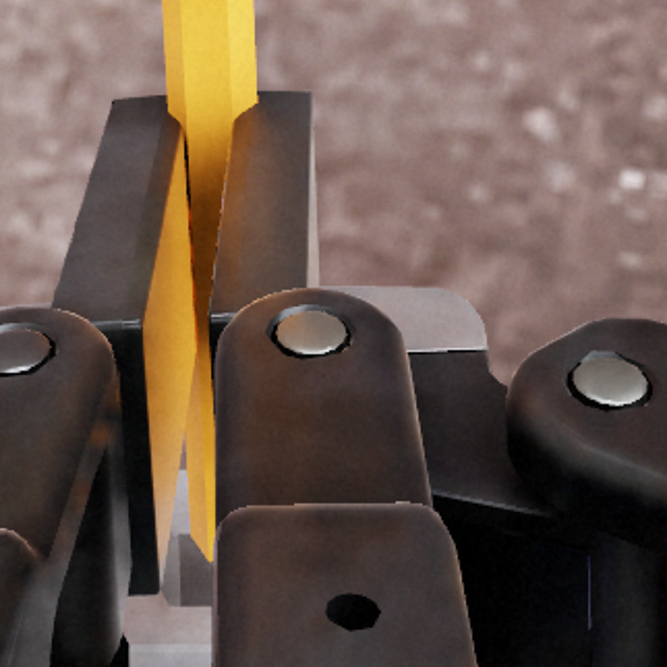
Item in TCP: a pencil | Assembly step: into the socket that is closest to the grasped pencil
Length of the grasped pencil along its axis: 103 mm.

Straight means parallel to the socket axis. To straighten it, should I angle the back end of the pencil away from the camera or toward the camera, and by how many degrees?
Toward the camera, 2 degrees
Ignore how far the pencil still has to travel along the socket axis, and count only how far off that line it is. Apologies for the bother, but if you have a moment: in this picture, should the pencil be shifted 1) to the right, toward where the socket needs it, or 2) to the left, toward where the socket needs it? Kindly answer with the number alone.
2
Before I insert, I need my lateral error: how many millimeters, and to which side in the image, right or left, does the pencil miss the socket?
3 mm, right
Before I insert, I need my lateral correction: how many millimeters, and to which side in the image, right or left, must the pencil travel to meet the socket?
3 mm, left
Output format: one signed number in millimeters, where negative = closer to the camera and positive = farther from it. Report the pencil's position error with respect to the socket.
-2
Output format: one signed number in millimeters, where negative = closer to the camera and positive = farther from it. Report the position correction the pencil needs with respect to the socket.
2
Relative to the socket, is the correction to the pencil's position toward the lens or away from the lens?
Away from the lens
